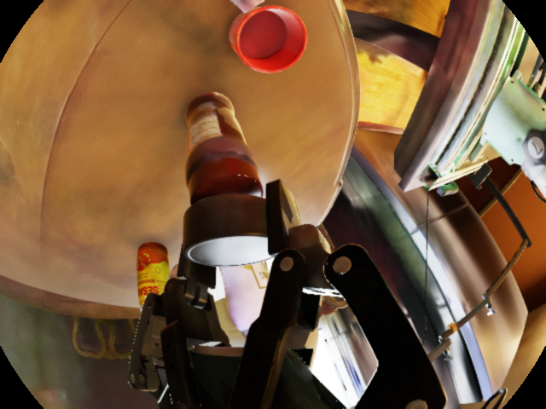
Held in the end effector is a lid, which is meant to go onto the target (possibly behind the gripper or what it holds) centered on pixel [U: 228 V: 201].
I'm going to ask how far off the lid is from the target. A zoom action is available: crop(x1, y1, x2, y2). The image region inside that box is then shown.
crop(160, 130, 310, 280)
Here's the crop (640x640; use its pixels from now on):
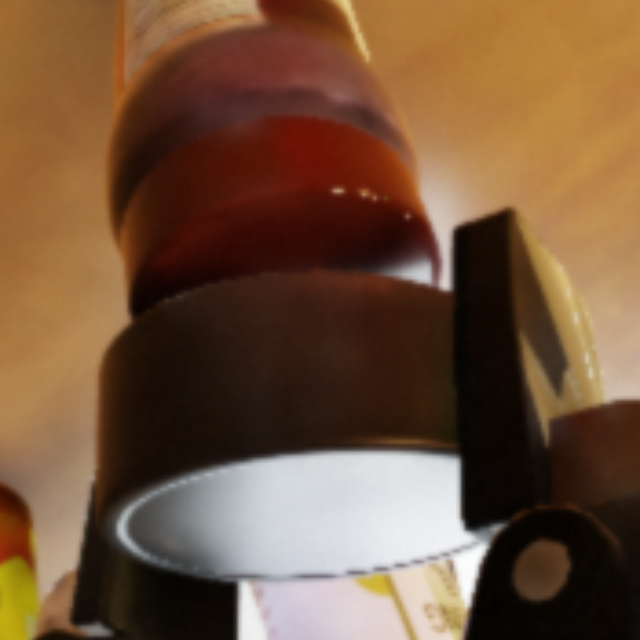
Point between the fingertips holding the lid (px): (341, 328)
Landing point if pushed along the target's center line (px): (291, 303)
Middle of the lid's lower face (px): (310, 379)
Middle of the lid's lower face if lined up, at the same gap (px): (311, 381)
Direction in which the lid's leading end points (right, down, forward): [-0.15, -0.86, 0.48]

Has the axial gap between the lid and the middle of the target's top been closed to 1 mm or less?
No

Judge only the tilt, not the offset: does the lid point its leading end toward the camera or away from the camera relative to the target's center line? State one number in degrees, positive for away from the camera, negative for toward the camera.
-7.3

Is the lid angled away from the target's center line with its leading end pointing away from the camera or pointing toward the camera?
Toward
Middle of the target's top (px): (292, 305)
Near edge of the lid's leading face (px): (276, 265)

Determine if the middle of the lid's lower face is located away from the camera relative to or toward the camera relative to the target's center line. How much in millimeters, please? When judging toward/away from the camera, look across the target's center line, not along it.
Toward, 0.5 mm

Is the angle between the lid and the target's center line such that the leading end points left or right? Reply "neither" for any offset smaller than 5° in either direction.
Right
